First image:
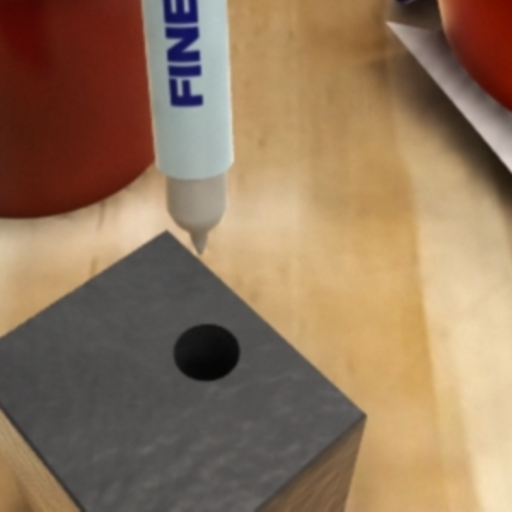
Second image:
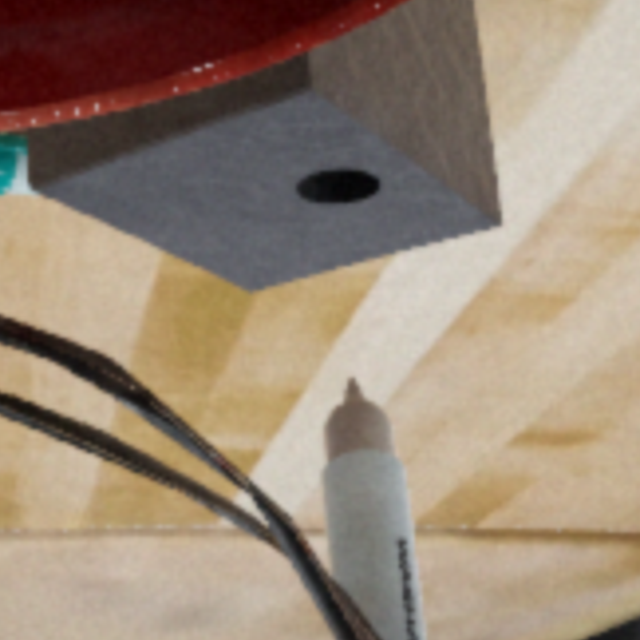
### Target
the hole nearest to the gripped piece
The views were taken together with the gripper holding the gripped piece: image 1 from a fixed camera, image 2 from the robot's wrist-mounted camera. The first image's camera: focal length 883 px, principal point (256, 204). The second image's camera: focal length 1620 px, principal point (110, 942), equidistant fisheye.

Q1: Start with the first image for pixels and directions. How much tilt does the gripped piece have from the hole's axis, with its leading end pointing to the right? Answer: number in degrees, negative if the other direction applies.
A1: 1
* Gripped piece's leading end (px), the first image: (200, 253)
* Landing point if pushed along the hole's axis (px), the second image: (335, 187)
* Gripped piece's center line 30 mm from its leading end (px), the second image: (375, 581)
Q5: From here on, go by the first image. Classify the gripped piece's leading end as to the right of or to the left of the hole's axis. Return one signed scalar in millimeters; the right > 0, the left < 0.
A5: -0.3
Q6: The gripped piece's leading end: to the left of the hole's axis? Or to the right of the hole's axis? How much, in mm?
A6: Left, 0.3 mm
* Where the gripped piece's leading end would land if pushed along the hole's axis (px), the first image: (204, 353)
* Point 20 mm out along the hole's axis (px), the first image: (203, 281)
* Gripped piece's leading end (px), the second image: (351, 379)
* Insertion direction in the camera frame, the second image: [-0.04, -1.00, -0.02]
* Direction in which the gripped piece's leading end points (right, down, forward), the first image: [0.02, 0.87, 0.50]
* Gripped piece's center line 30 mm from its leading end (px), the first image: (187, 54)
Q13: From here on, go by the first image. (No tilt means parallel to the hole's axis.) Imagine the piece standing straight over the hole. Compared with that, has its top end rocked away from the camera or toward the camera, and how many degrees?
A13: Away from the camera, 19 degrees.
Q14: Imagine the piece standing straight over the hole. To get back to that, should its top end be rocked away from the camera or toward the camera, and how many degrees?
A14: Toward the camera, 19 degrees.
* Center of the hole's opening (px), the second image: (338, 186)
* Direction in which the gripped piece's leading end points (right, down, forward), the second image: [-0.02, -0.95, 0.31]
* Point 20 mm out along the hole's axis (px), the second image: (350, 326)
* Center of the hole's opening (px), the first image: (206, 352)
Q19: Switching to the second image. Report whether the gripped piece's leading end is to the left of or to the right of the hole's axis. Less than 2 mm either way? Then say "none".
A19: none
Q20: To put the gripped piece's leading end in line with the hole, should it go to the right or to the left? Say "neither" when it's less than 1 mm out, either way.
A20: neither
